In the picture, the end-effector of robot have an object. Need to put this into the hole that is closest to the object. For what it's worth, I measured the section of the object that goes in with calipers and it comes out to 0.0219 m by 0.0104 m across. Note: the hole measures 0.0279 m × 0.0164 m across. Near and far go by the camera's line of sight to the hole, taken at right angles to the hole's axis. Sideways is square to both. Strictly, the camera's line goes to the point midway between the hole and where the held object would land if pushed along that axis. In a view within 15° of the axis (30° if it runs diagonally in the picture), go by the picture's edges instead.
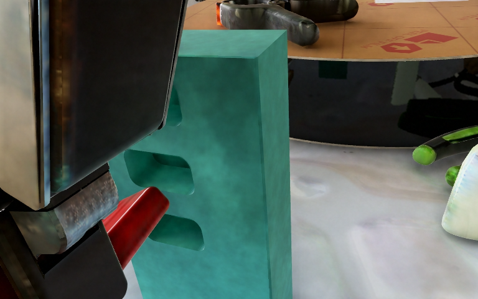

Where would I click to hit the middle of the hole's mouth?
(158, 172)

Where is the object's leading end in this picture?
(146, 200)

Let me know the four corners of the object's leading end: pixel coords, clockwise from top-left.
(120, 199), (156, 181), (174, 201), (137, 217)

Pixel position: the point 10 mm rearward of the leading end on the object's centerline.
(130, 220)

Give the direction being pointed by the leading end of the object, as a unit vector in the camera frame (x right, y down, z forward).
[0.33, -0.55, 0.77]

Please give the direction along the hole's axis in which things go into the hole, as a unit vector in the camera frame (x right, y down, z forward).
[0.36, -0.49, 0.79]

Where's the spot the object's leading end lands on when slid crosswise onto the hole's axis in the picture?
(140, 190)

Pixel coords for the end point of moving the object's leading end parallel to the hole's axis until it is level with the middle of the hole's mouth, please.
(163, 181)

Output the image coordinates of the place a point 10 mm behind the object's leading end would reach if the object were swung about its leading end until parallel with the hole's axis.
(128, 219)

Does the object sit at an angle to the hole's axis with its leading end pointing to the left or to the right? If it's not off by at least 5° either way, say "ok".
ok

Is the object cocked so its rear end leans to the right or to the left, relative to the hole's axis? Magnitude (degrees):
4° right

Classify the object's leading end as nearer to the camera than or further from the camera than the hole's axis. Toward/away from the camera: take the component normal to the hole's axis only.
Further

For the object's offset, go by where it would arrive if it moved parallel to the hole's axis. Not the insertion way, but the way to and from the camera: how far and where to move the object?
1.7 mm closer to the camera

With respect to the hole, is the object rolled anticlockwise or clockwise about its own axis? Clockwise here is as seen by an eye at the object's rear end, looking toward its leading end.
Anticlockwise

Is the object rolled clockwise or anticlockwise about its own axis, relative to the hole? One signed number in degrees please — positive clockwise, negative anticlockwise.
-32

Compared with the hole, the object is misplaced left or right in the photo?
Right

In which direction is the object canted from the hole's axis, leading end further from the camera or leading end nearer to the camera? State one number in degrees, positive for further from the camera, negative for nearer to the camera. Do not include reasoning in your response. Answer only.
-1

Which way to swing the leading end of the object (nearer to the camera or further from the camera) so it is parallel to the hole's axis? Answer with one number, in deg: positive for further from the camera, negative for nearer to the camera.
1
